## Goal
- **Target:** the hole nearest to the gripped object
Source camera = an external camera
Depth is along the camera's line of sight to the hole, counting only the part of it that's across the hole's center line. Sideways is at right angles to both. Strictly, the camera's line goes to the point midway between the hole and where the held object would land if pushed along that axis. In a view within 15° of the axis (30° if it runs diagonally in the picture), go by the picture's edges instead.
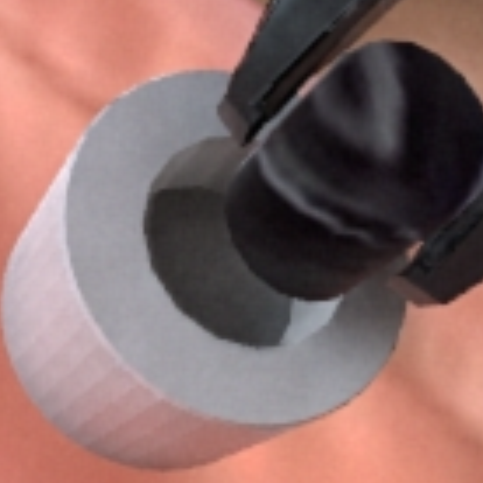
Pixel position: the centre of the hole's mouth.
x=251, y=239
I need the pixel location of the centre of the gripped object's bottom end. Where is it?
x=301, y=223
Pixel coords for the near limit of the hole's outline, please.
x=172, y=303
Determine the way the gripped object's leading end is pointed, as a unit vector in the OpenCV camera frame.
[-0.48, 0.34, 0.81]
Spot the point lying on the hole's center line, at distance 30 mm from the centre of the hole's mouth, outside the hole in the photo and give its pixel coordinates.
x=440, y=80
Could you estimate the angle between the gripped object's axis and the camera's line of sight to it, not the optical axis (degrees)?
38
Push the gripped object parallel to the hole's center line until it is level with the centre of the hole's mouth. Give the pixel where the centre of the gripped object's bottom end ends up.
x=274, y=245
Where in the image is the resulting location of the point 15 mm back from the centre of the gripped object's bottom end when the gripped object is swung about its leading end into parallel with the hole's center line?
x=392, y=151
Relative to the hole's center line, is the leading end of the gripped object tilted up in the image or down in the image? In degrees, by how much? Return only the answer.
1° down
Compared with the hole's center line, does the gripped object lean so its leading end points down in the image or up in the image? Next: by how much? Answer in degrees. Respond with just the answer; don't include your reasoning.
1° down
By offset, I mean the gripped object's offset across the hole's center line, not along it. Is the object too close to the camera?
No.
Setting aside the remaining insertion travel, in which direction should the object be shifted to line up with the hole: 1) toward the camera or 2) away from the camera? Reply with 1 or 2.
1
